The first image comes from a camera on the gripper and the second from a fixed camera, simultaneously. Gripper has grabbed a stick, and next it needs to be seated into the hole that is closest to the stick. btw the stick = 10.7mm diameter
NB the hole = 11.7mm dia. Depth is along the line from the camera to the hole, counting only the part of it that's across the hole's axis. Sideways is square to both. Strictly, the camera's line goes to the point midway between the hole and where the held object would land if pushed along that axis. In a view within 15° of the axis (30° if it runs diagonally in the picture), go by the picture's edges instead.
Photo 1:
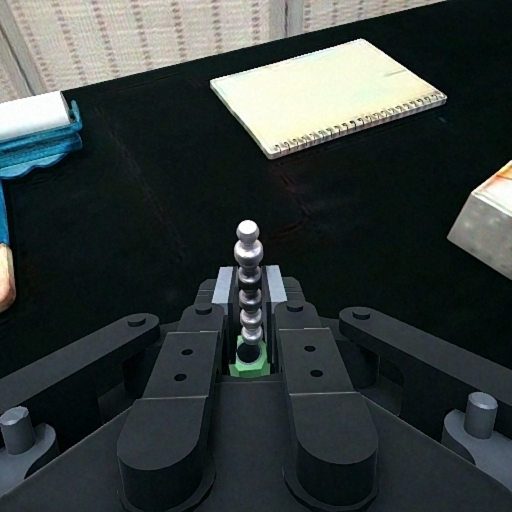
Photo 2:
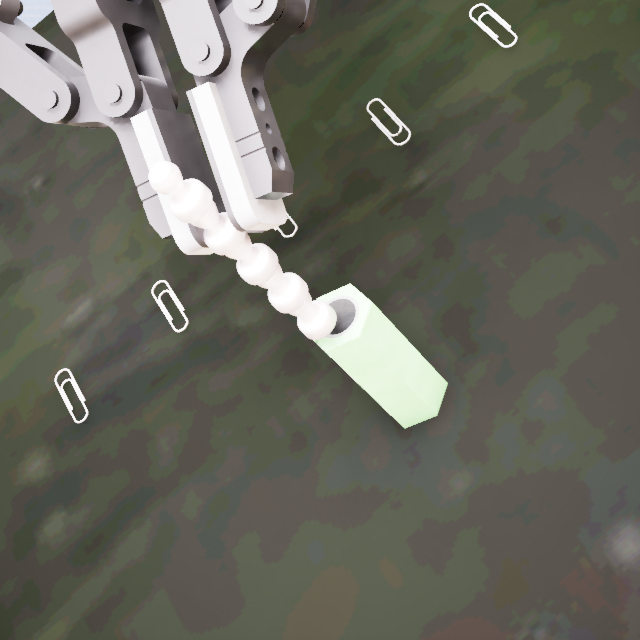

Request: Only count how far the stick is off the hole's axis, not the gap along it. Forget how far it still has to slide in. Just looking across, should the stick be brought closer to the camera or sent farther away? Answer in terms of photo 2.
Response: farther away
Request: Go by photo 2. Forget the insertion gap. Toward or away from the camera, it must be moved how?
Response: Away from the camera
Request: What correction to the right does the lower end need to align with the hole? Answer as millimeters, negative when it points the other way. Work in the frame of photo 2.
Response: 4.8
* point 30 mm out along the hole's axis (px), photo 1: (245, 323)
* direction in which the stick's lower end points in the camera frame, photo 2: [0.49, 0.46, 0.74]
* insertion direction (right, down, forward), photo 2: [0.48, 0.48, 0.73]
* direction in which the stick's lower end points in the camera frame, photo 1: [0.01, 0.63, 0.78]
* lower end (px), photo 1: (252, 335)
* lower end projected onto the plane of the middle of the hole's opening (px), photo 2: (332, 335)
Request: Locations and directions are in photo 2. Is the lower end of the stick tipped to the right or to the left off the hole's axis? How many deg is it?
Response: right, 1.1°
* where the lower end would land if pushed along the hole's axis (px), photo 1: (252, 341)
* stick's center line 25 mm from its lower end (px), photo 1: (251, 309)
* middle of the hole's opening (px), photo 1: (248, 351)
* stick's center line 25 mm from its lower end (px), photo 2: (274, 280)
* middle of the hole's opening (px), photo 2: (337, 316)
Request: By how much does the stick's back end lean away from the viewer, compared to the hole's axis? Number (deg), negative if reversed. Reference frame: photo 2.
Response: -0.6
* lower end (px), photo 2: (320, 323)
